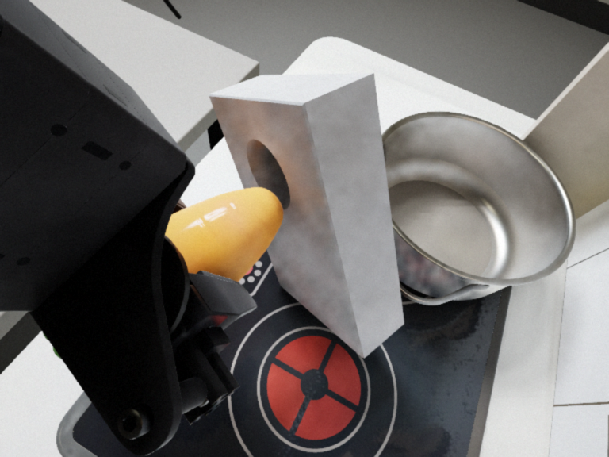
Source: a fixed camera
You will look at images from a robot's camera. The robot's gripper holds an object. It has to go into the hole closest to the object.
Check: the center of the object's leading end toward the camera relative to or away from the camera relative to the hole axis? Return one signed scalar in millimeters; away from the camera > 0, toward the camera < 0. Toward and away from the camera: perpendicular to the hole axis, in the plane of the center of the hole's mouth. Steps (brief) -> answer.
Leading end at (277, 199), hole at (267, 175)
Gap along the axis ≈ 3.0 mm
Pushed straight in, it lands at (283, 195)
Its miss has a component of 5.1 px toward the camera
Scale that way ≈ 0.94 px/mm
Offset = 5.1 / 0.94 = 5.4 mm
Answer: -5.4

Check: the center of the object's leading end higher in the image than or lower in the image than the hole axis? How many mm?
Lower, 10.0 mm

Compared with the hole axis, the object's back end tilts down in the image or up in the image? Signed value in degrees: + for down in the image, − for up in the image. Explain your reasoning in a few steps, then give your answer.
Leading end at (277, 199)
30 mm back along its center line: (213, 244)
If it were straight, that would be at (209, 236)
The difference has a component of 9.8 px down in the image
At about 2.74 px/mm, that's 9.8 / 2.74 = 3.6 mm
Its back end leans asin(3.6 / 30) = 7° that way, so its leading end points up in the image
Answer: 7

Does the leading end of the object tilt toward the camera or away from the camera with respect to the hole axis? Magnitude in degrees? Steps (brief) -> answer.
If it were straight, the object would be seen about 69° from end-on
It's seen about 79° from end-on
Its back end leans 79 - 69 = 10° away from the camera, so its leading end points toward the camera
Answer: Toward, 10 deg
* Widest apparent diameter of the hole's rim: 78 px
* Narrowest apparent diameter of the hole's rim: 28 px
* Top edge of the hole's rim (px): (249, 141)
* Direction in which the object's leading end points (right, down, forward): [0.79, -0.58, 0.20]
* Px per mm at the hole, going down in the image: 2.5
